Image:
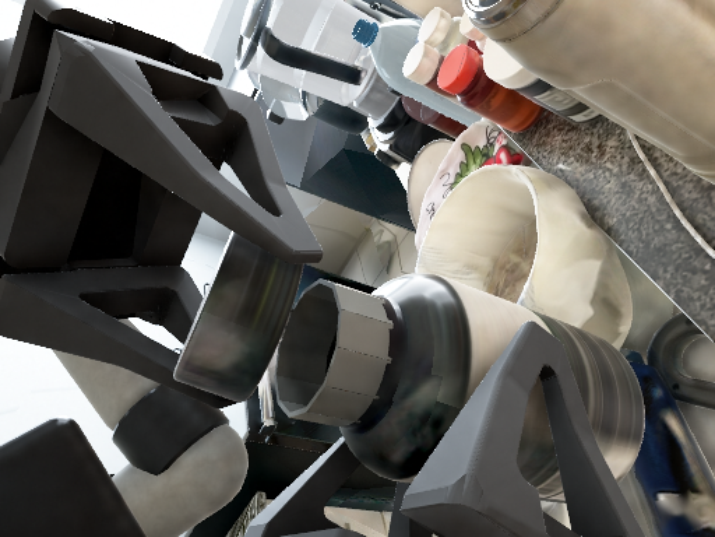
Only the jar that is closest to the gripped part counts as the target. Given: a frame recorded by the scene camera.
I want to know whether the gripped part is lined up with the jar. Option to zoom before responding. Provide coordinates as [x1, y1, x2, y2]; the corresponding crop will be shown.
[180, 210, 450, 480]
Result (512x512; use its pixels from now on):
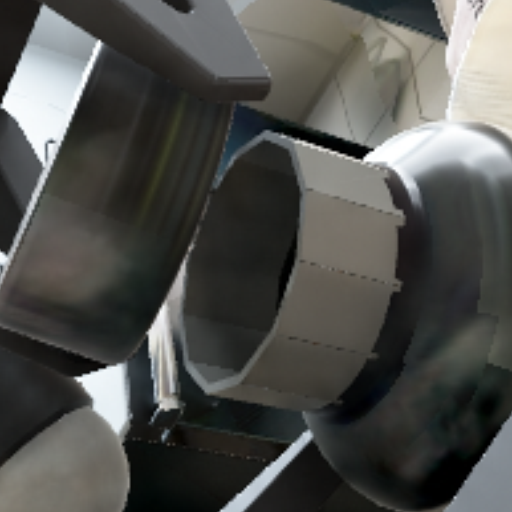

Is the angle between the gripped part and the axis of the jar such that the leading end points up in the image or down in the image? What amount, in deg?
down, 6 deg

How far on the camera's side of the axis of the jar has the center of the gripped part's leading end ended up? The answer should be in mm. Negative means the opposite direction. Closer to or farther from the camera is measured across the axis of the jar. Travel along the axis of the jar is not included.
-1.4

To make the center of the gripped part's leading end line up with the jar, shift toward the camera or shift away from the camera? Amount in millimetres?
toward, 1.4 mm

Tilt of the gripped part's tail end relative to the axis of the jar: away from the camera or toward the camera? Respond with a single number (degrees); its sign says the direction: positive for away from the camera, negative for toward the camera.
+12

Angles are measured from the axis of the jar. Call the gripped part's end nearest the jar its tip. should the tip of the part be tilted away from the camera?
yes
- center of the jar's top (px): (235, 258)
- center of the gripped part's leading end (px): (176, 217)
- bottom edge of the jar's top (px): (201, 391)
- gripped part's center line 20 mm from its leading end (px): (48, 169)
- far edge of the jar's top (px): (189, 245)
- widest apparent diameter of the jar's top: 268 px
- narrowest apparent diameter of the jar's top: 106 px
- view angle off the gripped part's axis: 82 deg
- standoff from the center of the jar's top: 10.6 mm
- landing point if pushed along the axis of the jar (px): (238, 233)
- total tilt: 13 deg
